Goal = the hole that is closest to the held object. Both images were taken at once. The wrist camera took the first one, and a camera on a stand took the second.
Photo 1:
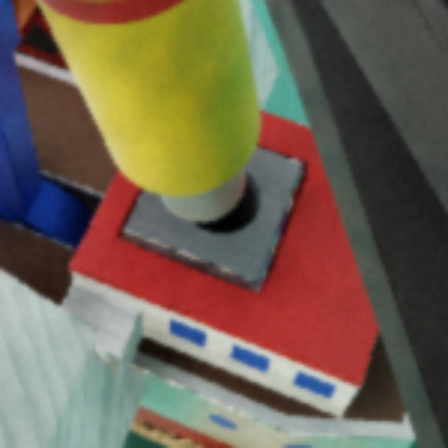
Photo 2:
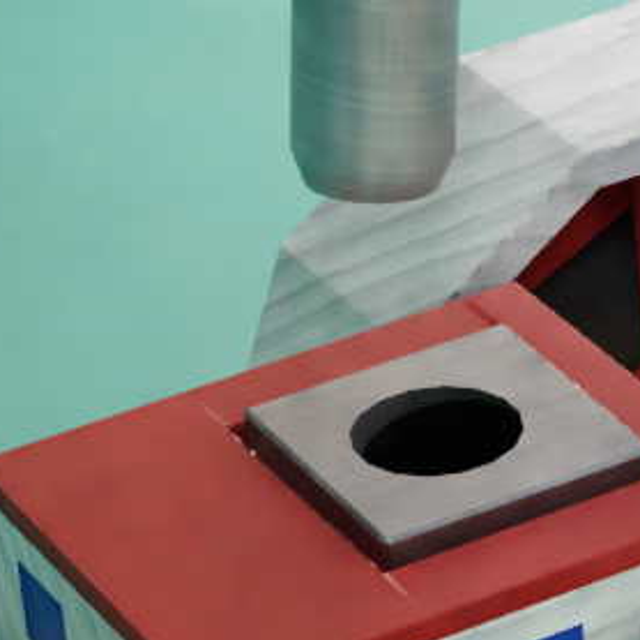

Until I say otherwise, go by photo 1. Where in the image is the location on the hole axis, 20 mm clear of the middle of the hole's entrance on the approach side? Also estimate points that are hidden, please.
[227, 142]

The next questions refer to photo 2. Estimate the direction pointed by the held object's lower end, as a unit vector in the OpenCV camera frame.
[-0.05, 0.92, 0.38]

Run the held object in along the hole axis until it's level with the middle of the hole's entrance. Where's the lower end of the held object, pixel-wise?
[389, 383]

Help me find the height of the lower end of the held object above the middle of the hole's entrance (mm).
19.8

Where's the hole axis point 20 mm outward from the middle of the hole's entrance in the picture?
[420, 224]

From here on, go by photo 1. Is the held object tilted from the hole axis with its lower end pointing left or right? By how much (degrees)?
10° right

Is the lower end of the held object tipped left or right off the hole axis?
Right

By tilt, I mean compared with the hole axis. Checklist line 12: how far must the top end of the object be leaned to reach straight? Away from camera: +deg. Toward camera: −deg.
3°

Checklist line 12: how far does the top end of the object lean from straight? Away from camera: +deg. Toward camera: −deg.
-3°

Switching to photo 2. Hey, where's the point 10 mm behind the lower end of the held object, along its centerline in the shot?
[374, 67]

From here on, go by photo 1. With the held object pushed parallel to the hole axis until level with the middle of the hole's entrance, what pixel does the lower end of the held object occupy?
[199, 239]

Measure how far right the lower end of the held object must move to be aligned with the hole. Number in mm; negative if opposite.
2.9

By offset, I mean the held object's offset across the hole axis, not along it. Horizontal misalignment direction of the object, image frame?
left

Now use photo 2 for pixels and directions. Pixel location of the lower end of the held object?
[372, 181]

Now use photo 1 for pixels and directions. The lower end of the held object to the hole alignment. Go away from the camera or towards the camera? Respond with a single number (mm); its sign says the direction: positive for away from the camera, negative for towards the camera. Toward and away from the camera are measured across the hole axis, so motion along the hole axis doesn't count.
8.9

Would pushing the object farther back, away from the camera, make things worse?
No

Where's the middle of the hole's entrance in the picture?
[220, 196]

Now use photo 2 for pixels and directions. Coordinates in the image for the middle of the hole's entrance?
[436, 430]

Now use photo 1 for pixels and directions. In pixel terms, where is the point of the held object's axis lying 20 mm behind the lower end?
[185, 129]

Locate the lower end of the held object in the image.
[204, 188]

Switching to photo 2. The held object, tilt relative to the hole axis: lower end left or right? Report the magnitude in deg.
6° left

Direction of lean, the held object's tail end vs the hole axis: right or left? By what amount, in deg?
6° right
